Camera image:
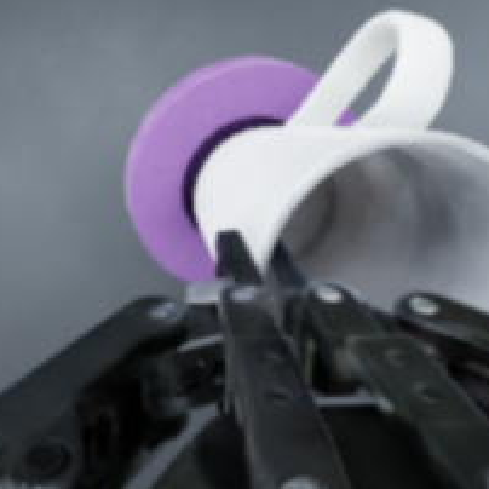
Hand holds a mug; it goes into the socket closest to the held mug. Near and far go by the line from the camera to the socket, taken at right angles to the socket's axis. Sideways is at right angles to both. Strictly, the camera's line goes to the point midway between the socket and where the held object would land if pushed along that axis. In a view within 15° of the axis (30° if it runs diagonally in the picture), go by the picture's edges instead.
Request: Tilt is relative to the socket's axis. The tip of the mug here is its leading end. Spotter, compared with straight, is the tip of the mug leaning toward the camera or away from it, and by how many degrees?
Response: Away from the camera, 14°
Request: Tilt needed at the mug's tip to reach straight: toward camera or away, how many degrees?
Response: Toward, 14°
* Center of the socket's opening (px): (251,184)
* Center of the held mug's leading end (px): (264,198)
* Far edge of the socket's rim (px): (291,227)
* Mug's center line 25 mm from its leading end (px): (281,209)
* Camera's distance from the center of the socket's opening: 29.5 cm
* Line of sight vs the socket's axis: 32 deg
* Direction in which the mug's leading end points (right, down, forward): [-0.08, -0.12, 0.99]
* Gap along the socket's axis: 12.0 mm
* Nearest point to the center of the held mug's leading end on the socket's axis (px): (260,194)
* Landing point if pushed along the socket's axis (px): (255,188)
